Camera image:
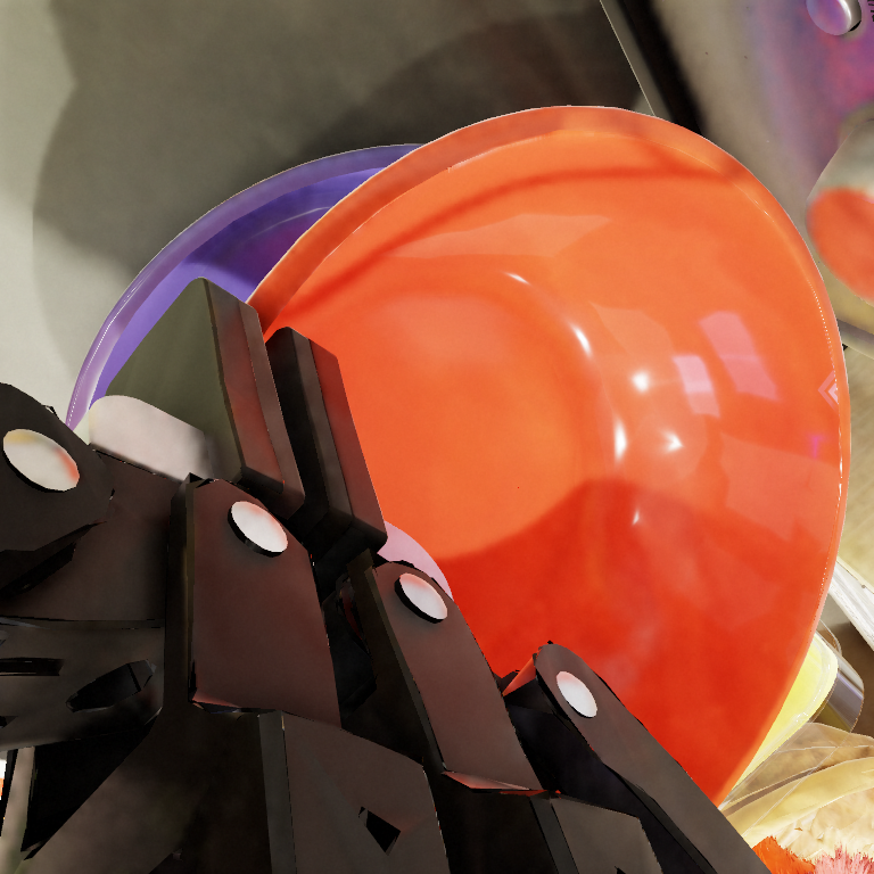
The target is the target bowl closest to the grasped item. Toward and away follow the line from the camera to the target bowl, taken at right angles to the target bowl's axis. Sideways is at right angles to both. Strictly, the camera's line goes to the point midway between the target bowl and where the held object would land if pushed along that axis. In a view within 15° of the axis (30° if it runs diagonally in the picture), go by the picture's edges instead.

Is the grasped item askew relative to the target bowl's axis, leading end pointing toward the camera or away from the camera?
away
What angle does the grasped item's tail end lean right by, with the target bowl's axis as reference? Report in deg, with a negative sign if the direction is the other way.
19
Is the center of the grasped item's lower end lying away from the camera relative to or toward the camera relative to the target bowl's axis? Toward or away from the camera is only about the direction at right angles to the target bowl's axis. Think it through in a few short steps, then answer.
Leading end at (421, 495), target bowl at (398, 464)
Gap along the axis ≈ 23.3 mm
Pushed straight in, it lands at (387, 437)
Its miss has a component of 29.2 px toward the camera
Scale that way ≈ 3.63 px/mm
Offset = 29.2 / 3.63 = 8.0 mm
Answer: toward
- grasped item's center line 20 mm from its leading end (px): (479, 524)
